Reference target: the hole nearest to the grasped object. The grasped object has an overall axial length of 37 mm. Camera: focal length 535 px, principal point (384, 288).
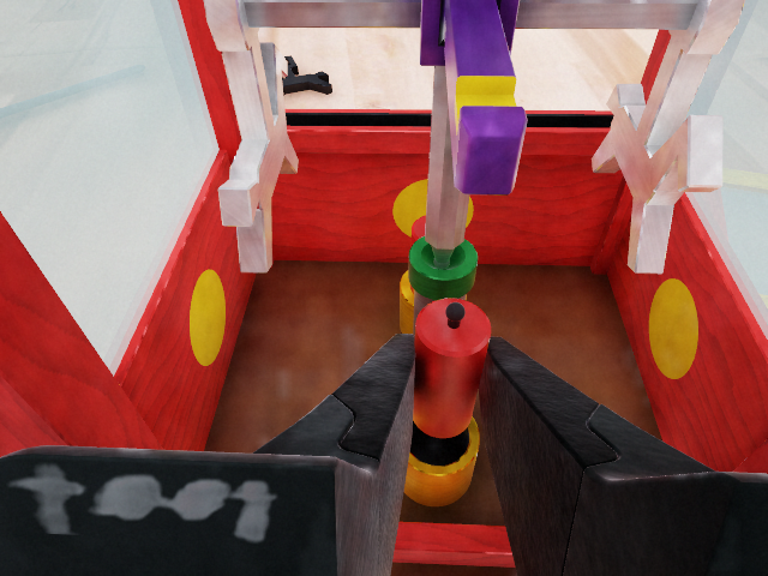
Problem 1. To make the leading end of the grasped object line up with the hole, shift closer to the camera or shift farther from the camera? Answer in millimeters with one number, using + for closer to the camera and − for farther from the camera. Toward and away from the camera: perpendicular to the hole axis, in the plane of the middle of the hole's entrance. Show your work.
Lower end at (441, 411), hole at (436, 434)
Gap along the axis ≈ 5.9 mm
Pushed straight in, it lands at (439, 424)
Its miss has a component of 10.0 px farther from the camera
Scale that way ≈ 3.83 px/mm
Offset = 10.0 / 3.83 = 2.6 mm
=> +2.6

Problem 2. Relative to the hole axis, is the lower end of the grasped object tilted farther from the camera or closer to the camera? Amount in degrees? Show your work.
If it were straight, the grasped object would be seen about 31° from end-on
It's seen about 30° from end-on
Its top leans 31 - 30 = 1° closer to the camera, so its lower end points farther from the camera
=> farther, 1°

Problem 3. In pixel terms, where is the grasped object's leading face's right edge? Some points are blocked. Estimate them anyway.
(471, 416)

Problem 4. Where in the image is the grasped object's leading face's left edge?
(410, 407)

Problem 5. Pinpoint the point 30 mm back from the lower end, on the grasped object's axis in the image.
(452, 330)

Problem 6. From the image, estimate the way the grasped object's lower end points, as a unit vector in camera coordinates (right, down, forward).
[0.01, 0.68, 0.74]

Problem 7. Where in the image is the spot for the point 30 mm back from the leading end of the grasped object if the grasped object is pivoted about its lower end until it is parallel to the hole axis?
(450, 329)

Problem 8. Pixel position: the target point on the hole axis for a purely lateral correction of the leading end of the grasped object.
(438, 421)

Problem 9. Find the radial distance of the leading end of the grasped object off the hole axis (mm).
2.6 mm
